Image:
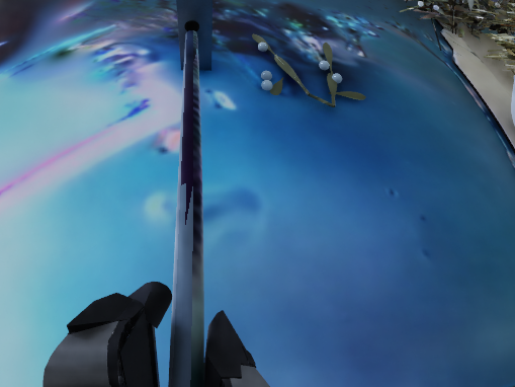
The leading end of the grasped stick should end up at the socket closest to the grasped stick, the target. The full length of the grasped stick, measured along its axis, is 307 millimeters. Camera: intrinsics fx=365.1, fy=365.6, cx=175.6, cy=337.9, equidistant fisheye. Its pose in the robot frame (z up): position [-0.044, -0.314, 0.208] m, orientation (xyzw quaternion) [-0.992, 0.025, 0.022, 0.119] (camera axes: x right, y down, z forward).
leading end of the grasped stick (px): (191, 35)
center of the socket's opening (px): (192, 26)
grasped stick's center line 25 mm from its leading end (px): (191, 45)
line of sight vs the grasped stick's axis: 19.2°
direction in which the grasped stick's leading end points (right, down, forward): [0.03, -0.92, 0.40]
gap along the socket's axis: 4 mm
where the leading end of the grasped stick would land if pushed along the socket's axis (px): (191, 33)
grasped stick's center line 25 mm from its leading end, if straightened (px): (190, 49)
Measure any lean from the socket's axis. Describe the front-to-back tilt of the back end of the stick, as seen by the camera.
Leaning toward the camera
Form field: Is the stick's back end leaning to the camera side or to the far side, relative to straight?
The back end leans 9.9° to the camera side.
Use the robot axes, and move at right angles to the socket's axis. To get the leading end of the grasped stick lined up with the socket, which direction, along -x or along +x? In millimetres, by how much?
0 mm
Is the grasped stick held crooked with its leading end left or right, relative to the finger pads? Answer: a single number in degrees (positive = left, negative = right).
-0.7
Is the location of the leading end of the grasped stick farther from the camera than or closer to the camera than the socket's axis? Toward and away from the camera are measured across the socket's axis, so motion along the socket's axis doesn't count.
farther
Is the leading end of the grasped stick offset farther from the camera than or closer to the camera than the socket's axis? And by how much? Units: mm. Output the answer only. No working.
8 mm farther
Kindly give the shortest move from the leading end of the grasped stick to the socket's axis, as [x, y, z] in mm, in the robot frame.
[0.5, 0.0, 7.6]
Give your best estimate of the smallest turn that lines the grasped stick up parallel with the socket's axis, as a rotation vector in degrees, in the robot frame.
[10, -1, -2]
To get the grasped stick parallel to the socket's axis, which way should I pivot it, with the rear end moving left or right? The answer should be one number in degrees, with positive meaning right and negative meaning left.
-0.9
